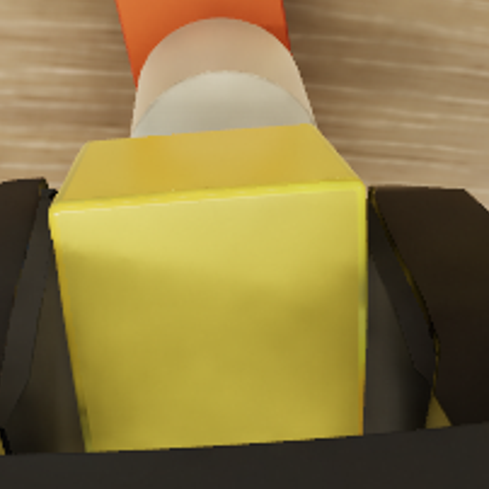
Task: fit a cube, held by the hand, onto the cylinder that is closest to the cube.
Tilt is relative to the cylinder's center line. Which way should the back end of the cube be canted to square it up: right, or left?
It should be canted left.

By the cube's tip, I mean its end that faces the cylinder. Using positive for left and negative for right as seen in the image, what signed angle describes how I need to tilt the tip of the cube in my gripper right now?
-1.5°

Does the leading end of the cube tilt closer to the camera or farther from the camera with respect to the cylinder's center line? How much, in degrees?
12.4° farther

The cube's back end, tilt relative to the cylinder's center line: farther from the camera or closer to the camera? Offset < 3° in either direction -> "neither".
Closer

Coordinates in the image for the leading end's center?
[207, 243]

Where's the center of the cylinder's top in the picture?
[225, 165]

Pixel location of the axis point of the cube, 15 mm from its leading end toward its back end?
[211, 285]

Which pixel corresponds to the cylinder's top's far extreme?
[229, 250]

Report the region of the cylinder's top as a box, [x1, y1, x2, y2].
[126, 72, 323, 250]

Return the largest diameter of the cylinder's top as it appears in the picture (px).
197

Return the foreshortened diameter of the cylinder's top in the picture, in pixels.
178

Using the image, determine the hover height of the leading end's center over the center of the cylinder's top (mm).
22

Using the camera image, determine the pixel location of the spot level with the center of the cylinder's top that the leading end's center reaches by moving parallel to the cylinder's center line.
[205, 170]

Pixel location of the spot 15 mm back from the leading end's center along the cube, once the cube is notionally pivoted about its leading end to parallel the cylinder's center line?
[209, 311]

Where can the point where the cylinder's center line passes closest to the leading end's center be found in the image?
[231, 238]

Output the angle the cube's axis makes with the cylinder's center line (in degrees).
12.5
